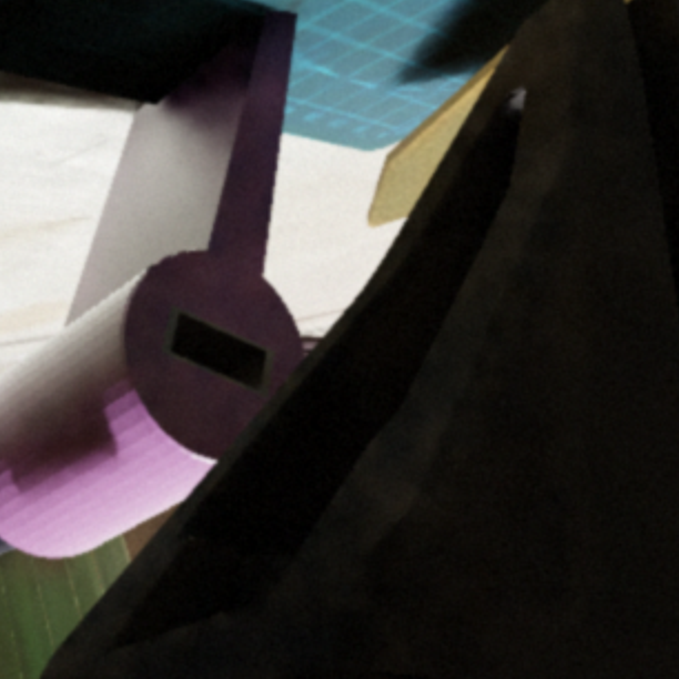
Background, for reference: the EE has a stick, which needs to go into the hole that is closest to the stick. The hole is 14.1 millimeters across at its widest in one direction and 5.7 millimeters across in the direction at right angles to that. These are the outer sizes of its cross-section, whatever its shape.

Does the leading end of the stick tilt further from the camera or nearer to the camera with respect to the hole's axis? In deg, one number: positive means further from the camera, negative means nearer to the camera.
-8

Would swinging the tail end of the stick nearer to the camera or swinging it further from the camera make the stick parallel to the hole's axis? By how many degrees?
8° nearer
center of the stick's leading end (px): [369, 221]

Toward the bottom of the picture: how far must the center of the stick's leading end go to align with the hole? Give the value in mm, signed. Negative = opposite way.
4

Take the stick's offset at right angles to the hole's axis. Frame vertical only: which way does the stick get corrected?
Toward the bottom
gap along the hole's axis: 31 mm
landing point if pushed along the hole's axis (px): [224, 316]

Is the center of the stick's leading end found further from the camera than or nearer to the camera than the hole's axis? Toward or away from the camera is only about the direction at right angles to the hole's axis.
further

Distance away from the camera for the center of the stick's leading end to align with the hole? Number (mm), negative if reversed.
-4
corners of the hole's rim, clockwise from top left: [179, 311], [266, 351], [260, 391], [170, 351]
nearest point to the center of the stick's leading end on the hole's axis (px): [368, 258]
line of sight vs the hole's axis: 40°

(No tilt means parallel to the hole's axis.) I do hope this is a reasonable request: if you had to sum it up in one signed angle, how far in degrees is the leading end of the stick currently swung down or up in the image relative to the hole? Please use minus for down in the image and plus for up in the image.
-7°

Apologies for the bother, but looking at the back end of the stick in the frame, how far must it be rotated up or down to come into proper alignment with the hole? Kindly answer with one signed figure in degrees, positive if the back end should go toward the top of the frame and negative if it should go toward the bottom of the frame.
-7°
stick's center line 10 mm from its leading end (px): [423, 174]
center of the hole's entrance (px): [220, 351]

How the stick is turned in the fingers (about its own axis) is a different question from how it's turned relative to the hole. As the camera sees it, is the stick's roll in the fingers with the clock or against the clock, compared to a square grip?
against the clock
